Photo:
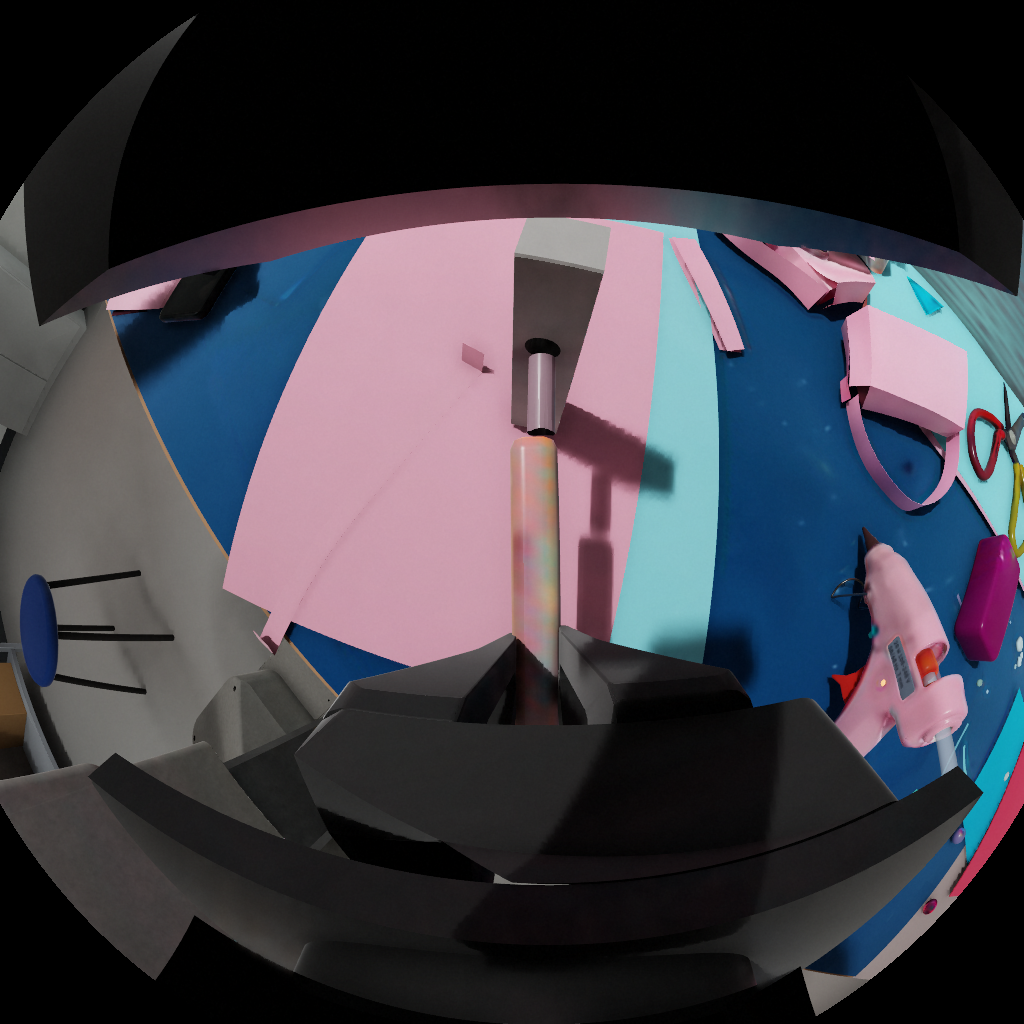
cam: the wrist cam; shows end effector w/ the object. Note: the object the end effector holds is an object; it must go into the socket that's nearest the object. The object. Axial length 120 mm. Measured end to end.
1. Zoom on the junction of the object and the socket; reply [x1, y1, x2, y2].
[460, 310, 610, 460]
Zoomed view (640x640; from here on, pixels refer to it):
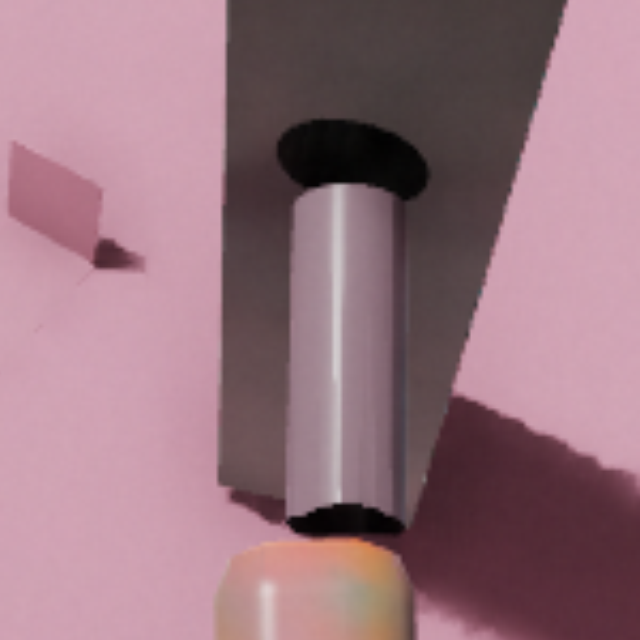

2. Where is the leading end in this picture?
(349, 207)

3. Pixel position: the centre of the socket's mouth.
(352, 164)

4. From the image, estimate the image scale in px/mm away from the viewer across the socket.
7.0

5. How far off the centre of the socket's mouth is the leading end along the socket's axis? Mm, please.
4.0 mm

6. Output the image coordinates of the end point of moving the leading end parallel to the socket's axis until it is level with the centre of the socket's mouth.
(359, 167)

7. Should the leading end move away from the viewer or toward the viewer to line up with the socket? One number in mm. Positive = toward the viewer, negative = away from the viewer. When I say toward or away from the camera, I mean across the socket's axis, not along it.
+0.2

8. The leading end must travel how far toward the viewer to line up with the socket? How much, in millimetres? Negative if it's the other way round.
+0.2

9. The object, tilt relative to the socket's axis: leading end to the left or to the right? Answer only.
left

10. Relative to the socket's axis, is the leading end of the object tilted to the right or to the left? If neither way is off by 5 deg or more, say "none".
left

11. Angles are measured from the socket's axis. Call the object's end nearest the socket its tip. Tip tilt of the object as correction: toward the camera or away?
As correction, the tip should be tilted 4.8° away from the camera.

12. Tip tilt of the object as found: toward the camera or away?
As found, the tip is tilted 4.8° toward the camera.
